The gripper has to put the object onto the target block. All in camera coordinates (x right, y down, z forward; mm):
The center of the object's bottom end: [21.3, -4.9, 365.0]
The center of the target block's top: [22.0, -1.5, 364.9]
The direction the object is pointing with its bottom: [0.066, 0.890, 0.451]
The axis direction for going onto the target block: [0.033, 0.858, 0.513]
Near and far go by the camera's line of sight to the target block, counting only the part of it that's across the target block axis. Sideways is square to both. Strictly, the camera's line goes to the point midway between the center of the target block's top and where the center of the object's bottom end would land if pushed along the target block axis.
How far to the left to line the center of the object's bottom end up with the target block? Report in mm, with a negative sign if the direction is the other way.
-0.7

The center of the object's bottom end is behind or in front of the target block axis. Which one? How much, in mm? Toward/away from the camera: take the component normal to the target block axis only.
behind, 1.9 mm

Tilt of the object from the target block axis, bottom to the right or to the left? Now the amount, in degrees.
right, 2°

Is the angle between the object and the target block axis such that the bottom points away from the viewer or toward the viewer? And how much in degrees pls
toward, 4°
